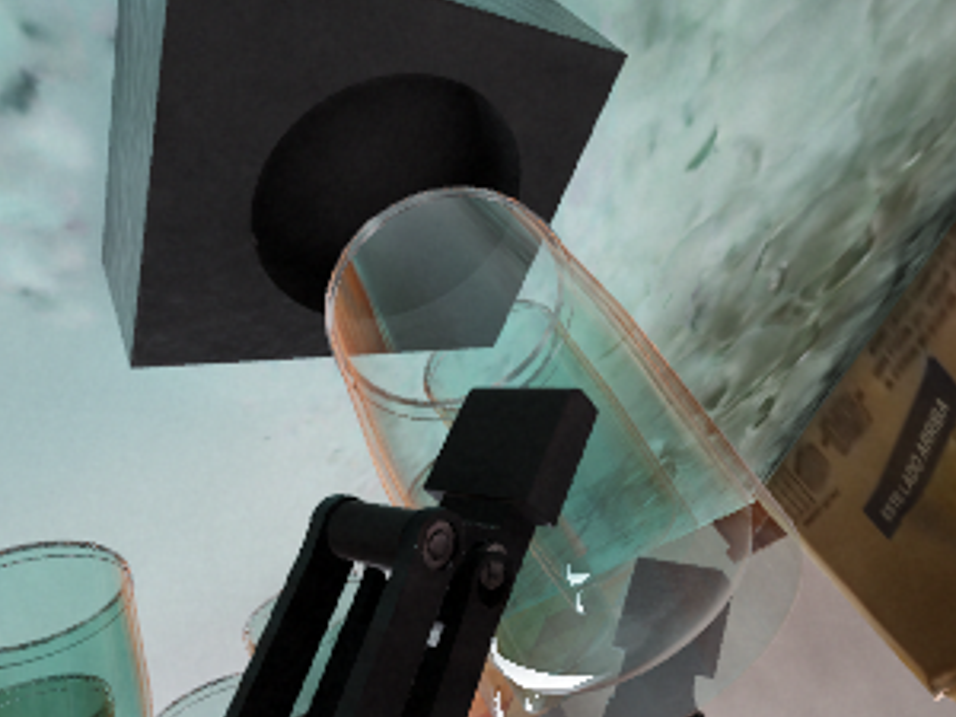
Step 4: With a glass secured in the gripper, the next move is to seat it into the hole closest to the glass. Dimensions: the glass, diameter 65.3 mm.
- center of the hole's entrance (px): [398, 210]
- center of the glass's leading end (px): [451, 304]
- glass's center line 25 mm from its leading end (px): [480, 351]
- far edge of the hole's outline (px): [452, 289]
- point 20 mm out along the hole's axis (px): [432, 258]
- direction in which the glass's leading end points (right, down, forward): [-0.39, -0.50, 0.77]
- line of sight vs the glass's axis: 32°
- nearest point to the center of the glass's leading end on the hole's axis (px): [416, 236]
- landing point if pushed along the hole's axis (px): [434, 278]

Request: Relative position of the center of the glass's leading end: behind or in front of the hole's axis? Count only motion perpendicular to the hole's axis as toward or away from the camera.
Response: behind

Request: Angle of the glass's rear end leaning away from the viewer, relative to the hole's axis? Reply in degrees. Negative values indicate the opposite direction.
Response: -17

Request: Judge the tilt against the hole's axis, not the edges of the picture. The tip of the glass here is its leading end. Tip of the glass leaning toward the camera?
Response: No

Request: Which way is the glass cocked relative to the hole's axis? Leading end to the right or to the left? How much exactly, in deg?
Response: 1° right

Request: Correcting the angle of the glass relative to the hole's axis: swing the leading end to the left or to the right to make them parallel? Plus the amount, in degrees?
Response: 1° left
